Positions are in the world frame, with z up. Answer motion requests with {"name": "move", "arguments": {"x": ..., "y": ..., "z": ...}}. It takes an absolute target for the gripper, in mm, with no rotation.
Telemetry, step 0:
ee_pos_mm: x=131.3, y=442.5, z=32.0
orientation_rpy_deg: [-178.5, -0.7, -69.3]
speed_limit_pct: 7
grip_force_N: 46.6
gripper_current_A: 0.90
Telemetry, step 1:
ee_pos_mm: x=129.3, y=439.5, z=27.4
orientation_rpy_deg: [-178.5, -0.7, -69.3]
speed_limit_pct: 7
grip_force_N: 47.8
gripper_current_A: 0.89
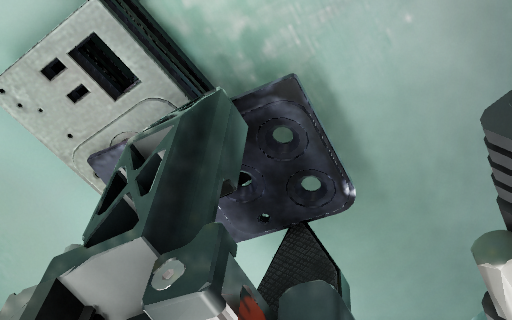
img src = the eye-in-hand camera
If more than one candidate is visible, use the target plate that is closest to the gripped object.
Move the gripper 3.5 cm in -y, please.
{"name": "move", "arguments": {"x": 129.3, "y": 404.5, "z": 27.4}}

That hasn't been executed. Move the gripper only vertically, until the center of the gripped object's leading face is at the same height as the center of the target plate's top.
{"name": "move", "arguments": {"x": 129.3, "y": 439.5, "z": 23.1}}

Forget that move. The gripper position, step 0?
x=131.3, y=442.5, z=32.0

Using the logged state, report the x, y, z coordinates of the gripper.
x=129.3, y=439.5, z=27.4

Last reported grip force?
47.8 N
